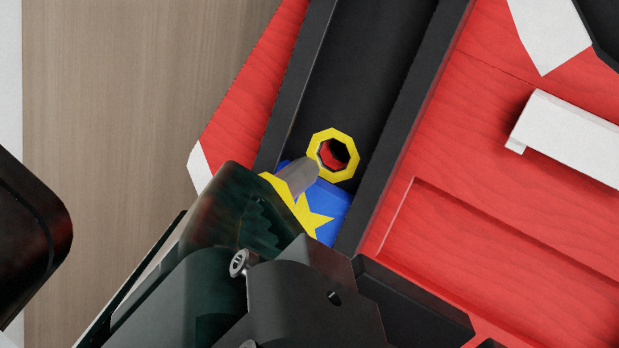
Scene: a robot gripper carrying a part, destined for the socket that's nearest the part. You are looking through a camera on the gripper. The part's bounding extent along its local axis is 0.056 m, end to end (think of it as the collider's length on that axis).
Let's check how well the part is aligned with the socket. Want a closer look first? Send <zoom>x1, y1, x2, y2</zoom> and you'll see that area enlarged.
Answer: <zoom>240, 120, 380, 260</zoom>
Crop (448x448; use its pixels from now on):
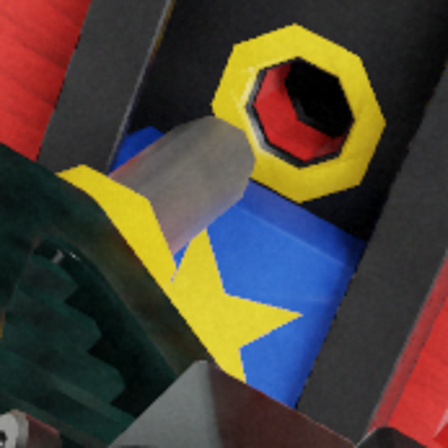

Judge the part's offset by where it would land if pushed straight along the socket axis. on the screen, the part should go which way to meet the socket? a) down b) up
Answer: b

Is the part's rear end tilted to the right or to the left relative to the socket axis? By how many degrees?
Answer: 1° right
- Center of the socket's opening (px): (297, 114)
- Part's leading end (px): (221, 152)
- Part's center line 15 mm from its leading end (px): (159, 200)
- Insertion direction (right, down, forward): [0.41, -0.30, 0.86]
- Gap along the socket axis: 10 mm
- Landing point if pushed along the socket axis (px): (258, 125)
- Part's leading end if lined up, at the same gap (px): (260, 141)
